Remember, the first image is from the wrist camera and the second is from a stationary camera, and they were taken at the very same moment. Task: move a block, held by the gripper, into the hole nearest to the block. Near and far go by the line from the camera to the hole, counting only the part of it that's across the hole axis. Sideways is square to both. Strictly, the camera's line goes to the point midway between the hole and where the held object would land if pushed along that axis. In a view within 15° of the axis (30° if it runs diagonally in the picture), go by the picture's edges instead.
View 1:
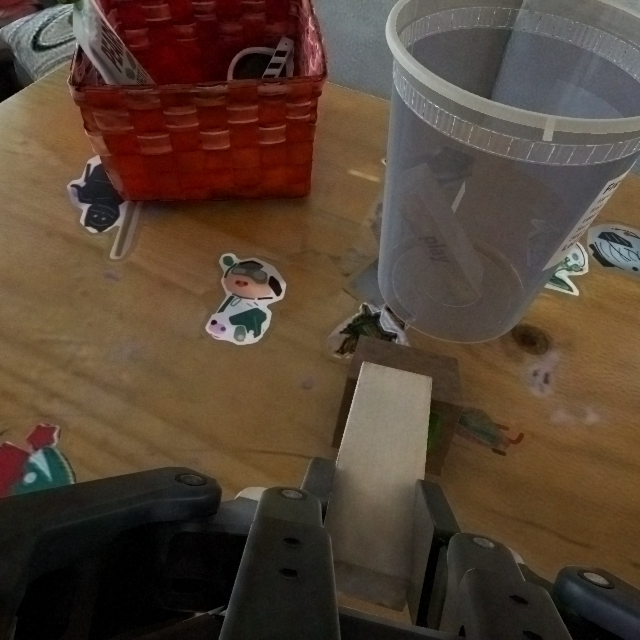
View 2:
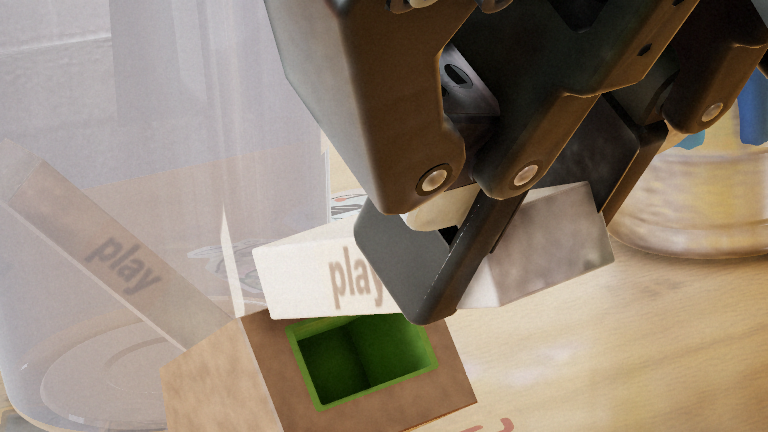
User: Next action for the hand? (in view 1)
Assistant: Tilt the block's tail end 13° toward the viewer, pivoting on its leading end. Shift the block 3.5 mm to the right and 18.2 mm away from the viewer. Then push it straight in.

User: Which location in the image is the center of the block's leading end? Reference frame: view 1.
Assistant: [393, 383]

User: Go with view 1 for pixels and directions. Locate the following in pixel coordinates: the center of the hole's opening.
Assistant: [399, 423]

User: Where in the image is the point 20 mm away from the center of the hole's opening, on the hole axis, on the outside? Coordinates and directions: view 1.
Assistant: [396, 453]

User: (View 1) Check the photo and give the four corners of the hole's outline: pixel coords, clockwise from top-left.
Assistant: [369, 396], [439, 414], [428, 450], [360, 432]

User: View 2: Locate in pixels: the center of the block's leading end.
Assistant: [314, 266]

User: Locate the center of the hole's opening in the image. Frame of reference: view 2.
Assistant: [363, 347]

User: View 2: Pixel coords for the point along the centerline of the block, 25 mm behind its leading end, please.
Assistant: [381, 259]

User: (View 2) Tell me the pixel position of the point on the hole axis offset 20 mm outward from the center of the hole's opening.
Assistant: [410, 322]

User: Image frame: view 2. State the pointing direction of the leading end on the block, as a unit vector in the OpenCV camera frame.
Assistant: [-0.52, 0.07, 0.85]

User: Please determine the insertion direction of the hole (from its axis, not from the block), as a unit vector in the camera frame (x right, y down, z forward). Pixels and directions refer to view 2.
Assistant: [-0.44, 0.29, 0.85]

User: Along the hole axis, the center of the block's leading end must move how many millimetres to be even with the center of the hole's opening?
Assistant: 4.6 mm

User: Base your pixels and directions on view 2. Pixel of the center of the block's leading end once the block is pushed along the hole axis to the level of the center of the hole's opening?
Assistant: [304, 272]

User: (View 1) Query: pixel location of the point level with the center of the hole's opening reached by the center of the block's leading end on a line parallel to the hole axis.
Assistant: [394, 378]
